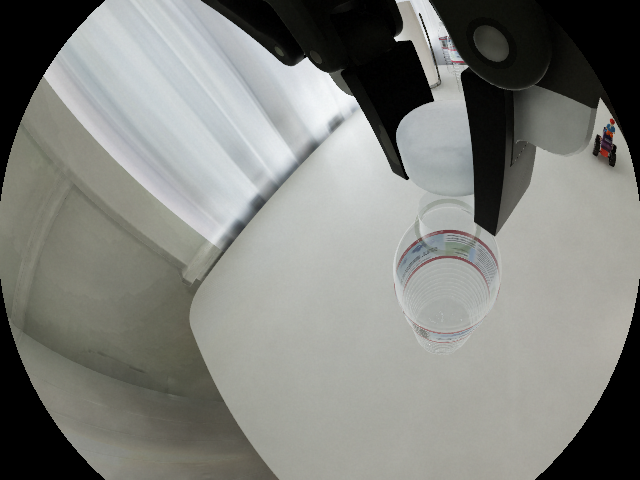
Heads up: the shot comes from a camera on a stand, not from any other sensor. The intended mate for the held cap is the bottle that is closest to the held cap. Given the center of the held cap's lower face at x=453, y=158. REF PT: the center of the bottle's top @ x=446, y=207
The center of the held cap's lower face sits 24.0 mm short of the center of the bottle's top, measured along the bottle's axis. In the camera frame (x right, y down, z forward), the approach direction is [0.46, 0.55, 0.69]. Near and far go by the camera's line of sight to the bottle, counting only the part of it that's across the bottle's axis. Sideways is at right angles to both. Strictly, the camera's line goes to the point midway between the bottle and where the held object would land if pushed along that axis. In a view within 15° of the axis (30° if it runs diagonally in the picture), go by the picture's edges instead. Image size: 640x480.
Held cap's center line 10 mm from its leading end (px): x=448, y=127
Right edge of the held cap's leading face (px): x=501, y=155
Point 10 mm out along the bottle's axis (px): x=445, y=186
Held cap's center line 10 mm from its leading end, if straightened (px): x=448, y=126
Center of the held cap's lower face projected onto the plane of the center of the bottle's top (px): x=456, y=214
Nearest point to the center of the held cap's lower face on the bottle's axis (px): x=440, y=151
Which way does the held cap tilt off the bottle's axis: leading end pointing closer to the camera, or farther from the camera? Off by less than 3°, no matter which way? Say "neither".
Farther
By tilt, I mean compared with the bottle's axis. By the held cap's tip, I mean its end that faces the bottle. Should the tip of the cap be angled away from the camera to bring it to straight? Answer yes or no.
no
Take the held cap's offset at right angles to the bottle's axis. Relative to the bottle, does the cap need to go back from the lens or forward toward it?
Back from the lens, 3.5 mm.
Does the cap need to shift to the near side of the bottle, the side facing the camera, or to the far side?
far
